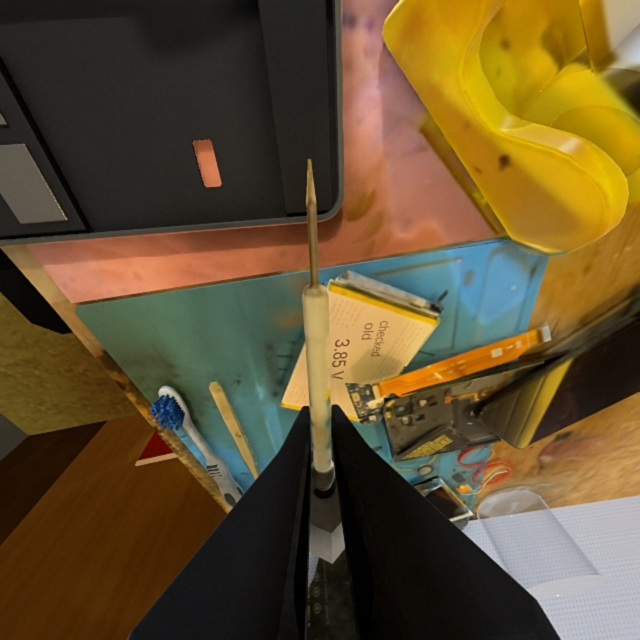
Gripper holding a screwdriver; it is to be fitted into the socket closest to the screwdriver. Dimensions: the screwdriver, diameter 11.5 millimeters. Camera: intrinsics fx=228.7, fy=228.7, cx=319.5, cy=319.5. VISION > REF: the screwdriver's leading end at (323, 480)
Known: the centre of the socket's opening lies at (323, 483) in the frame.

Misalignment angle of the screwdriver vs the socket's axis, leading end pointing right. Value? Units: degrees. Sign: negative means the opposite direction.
0
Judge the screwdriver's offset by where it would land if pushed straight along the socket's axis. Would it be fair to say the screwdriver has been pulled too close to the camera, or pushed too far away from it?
pulled
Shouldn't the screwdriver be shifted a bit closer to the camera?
No
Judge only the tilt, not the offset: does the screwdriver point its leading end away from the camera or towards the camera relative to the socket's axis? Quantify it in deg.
Towards, 4°
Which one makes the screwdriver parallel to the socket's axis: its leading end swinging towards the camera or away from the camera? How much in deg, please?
Away, 4°
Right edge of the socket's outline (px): (336, 482)
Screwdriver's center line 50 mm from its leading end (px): (319, 405)
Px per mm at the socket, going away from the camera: 1.9
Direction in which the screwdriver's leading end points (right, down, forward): [0.03, 0.90, 0.43]
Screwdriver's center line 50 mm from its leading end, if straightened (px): (319, 413)
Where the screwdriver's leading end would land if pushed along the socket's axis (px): (324, 505)
